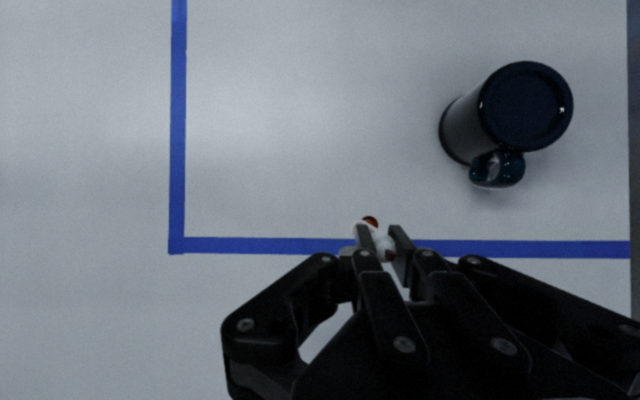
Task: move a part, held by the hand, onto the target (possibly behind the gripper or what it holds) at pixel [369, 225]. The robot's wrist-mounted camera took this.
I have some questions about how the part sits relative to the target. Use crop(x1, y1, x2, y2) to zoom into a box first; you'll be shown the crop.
crop(310, 180, 410, 280)
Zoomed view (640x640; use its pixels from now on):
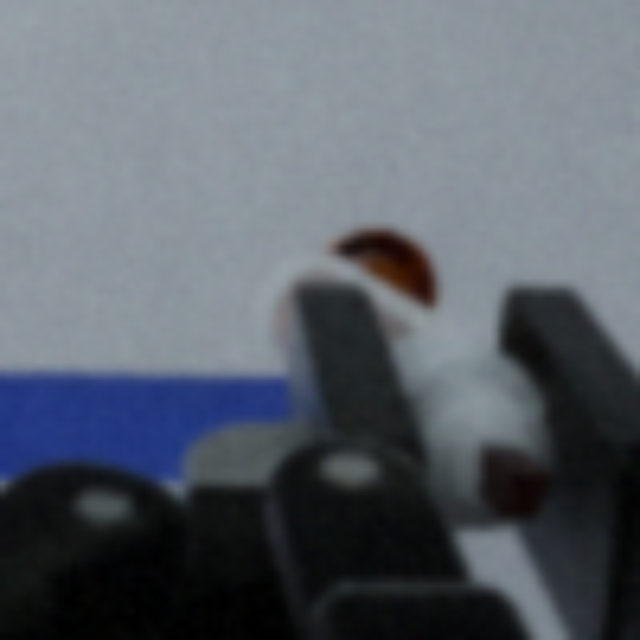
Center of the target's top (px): (381, 293)
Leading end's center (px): (318, 312)
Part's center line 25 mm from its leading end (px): (345, 337)
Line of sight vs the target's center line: 9°
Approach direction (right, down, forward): [0.06, 0.01, 1.00]

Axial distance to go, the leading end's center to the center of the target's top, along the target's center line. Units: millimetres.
Can't tell exactly when looking along the axis: about 0 to 23 mm. A look from the side would settle it.
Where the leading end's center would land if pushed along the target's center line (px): (315, 309)

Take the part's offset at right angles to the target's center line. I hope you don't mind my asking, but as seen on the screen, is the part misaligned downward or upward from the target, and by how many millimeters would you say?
Downward, 2 mm

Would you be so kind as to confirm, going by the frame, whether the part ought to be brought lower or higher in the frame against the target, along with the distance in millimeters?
Higher, 2 mm

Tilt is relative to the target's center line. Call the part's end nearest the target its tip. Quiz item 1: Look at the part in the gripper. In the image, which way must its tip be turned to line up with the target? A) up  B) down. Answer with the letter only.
B

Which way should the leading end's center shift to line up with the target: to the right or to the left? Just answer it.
Right

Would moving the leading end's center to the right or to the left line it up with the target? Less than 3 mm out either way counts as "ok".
Right

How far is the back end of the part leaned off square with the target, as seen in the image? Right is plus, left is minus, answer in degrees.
3°
